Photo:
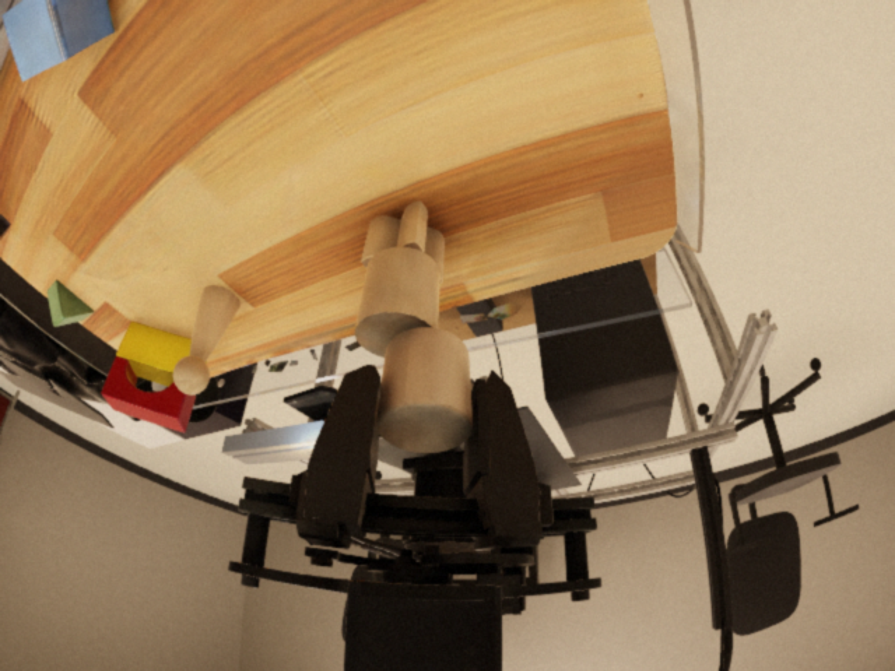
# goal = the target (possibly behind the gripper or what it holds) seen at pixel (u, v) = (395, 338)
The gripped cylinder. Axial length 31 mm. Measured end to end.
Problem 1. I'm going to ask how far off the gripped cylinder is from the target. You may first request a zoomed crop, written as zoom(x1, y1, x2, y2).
zoom(260, 230, 510, 480)
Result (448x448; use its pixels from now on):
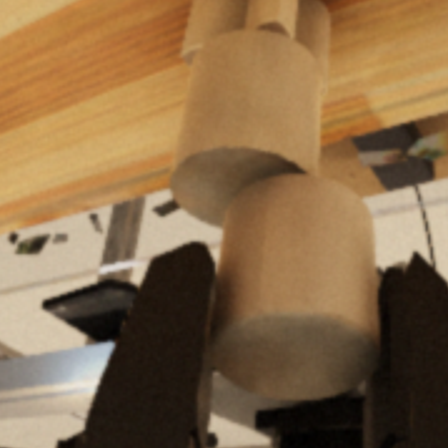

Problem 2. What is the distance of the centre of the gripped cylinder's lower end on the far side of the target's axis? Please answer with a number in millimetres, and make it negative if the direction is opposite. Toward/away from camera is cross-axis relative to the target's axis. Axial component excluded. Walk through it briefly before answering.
Leading end at (299, 225), target at (242, 193)
Gap along the axis ≈ 3.6 mm
Pushed straight on, it lands at (300, 210)
Its miss has a component of 11.9 px away from the camera
Scale that way ≈ 2.9 px/mm
Offset = 11.9 / 2.9 = 4.1 mm
Answer: 4.1

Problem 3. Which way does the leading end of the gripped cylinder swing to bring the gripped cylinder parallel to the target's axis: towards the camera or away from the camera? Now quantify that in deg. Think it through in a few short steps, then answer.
If it were straight, the gripped cylinder would be seen about 58° from end-on
It's seen about 47° from end-on
Its tail end leans 58 - 47 = 11° towards the camera, so its leading end points away from the camera
Answer: towards, 11°
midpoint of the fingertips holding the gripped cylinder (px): (297, 277)
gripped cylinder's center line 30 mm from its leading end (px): (293, 358)
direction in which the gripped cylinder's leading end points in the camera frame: [0.00, -0.70, 0.72]
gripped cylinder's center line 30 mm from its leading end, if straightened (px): (291, 372)
